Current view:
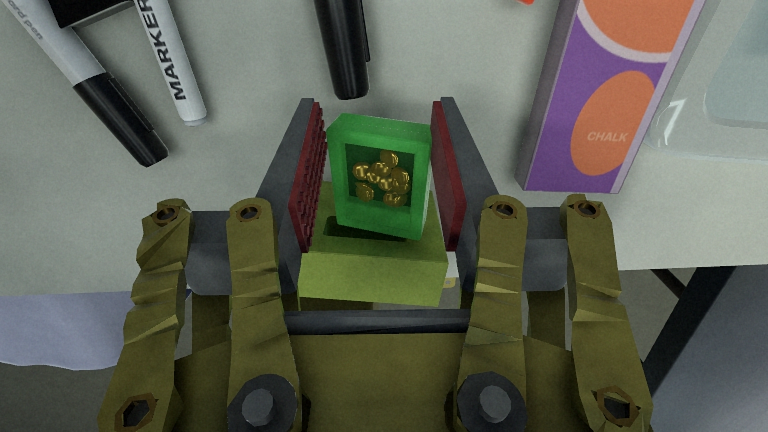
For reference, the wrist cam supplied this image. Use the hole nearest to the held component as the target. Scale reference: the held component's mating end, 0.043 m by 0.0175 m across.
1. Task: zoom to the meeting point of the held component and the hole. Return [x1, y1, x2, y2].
[310, 50, 530, 270]
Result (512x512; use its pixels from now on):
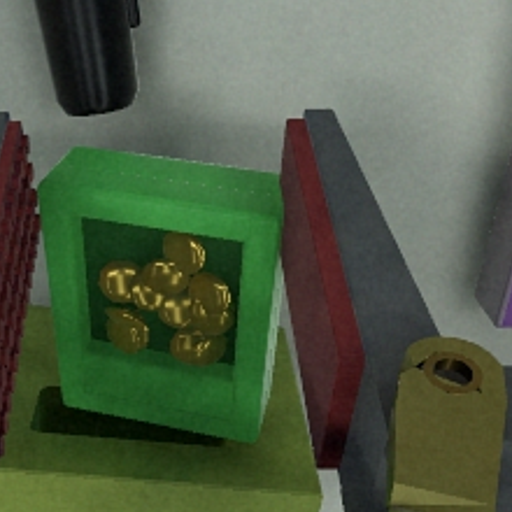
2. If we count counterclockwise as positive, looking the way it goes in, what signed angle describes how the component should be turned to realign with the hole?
15°
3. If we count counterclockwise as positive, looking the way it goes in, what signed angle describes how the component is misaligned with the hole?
-15°
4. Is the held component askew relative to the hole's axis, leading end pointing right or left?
right
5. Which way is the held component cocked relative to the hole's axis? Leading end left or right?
right
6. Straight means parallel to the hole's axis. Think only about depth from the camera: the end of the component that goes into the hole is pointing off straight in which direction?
Away from the camera
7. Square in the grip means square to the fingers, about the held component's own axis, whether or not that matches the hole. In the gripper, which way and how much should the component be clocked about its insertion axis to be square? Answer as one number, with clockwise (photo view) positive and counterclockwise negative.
-17°
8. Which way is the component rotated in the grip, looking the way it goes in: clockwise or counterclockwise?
clockwise
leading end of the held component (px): (167, 401)
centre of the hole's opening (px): (134, 415)
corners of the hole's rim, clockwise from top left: (41, 384), (230, 400), (235, 448), (28, 431)
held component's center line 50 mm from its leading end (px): (166, 197)
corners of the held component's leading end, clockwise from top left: (88, 359), (270, 394), (255, 448), (61, 408)
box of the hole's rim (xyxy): [28, 384, 235, 448]
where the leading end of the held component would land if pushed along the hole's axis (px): (165, 417)
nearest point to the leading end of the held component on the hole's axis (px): (136, 399)
